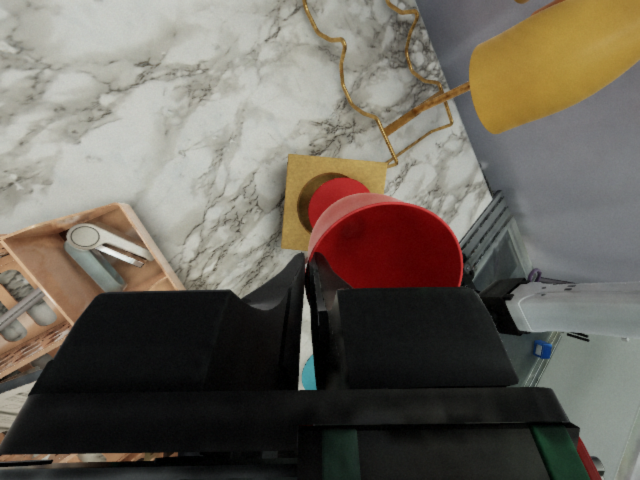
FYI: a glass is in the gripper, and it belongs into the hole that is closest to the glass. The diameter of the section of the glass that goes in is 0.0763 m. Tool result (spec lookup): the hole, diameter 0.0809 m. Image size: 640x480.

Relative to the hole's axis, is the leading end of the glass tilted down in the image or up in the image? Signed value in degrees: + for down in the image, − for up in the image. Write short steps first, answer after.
Leading end at (341, 211)
50 mm back along its center line: (348, 223)
If it were straight, that would be at (344, 211)
The difference has a component of 11.6 px down in the image
At about 1.06 px/mm, that's 11.6 / 1.06 = 10.9 mm
Its tail end leans asin(10.9 / 50) = 13° that way, so its leading end points up in the image
Final answer: -13

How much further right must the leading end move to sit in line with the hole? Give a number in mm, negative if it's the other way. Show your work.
Leading end at (341, 211), hole at (331, 207)
Gap along the axis ≈ 10.9 mm
Pushed straight in, it lands at (341, 211)
Its miss has a component of 10.3 px right
Scale that way ≈ 0.85 px/mm
Offset = 10.3 / 0.85 = 12.1 mm
Final answer: -12.1

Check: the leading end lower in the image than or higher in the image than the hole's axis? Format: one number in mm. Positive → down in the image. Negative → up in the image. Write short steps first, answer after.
Leading end at (341, 211), hole at (331, 207)
Gap along the axis ≈ 10.9 mm
Pushed straight in, it lands at (341, 211)
Its miss has a component of 4.3 px down in the image
Scale that way ≈ 0.85 px/mm
Offset = 4.3 / 0.85 = 5.1 mm
Final answer: +5.1
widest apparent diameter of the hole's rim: 69 px
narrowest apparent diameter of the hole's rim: 68 px
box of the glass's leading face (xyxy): [308, 177, 374, 243]
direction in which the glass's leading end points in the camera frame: [-0.06, -0.33, 0.94]
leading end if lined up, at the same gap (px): (331, 207)
